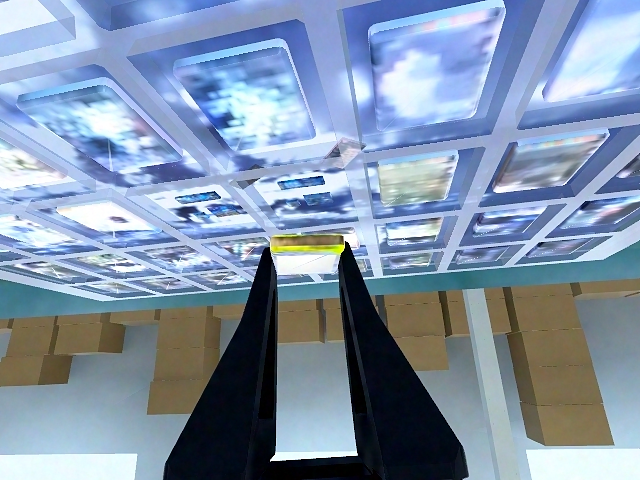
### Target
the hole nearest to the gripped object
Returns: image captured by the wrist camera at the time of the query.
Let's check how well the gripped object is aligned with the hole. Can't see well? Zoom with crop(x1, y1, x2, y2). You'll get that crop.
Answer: crop(170, 70, 420, 320)
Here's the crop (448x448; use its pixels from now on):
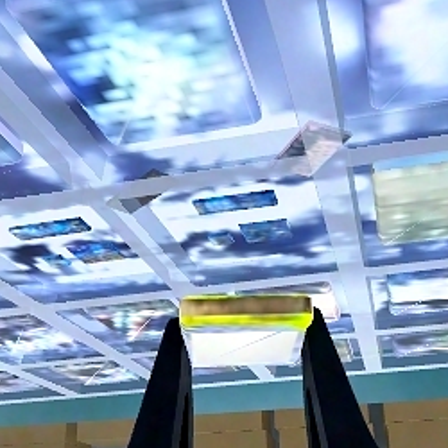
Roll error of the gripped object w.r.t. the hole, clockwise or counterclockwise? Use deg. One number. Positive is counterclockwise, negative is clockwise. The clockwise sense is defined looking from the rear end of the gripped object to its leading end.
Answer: -15
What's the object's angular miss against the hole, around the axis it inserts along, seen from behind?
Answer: 15 degrees clockwise
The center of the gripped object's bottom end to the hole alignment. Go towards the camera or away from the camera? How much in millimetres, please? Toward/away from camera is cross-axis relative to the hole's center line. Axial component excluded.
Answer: Towards, 8.4 mm
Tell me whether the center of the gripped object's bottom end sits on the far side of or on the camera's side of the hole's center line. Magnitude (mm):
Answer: Far side, 8.4 mm
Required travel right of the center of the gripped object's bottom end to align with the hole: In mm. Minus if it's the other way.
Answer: +0.1
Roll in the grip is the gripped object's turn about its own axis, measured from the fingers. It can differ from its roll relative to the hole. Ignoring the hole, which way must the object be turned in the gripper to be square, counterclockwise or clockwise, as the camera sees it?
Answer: It must be turned counterclockwise in the gripper.
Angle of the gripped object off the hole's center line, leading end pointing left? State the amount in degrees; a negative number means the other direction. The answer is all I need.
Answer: +1
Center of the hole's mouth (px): [242, 240]
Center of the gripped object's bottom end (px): [244, 322]
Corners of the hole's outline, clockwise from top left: [117, 199], [311, 171], [338, 271], [194, 287]
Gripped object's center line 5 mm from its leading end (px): [245, 344]
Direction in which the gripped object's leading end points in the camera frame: [-0.05, -0.93, 0.37]
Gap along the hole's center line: 15.8 mm
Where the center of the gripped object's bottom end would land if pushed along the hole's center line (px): [242, 256]
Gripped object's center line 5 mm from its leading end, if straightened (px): [244, 344]
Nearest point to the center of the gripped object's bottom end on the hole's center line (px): [244, 309]
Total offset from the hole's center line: 8.4 mm
